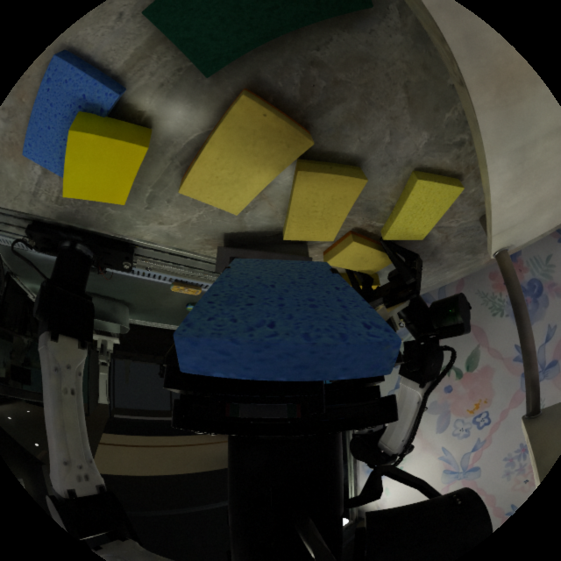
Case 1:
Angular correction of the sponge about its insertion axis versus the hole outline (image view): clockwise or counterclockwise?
clockwise

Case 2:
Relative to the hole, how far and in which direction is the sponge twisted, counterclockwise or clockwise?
It's twisted 5° counterclockwise.

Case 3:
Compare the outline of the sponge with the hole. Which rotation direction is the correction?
Clockwise

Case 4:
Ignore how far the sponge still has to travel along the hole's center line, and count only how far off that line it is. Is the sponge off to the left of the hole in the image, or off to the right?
It's off to the right.

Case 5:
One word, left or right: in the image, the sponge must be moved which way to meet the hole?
left

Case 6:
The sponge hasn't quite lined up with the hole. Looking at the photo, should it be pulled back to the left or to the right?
It should be pulled back to the left.

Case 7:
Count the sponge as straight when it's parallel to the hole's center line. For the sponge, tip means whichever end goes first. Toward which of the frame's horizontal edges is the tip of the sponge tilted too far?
Toward the top edge

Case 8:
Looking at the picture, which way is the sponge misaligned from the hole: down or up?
Up

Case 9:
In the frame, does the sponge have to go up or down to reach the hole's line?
It has to go down in the frame.
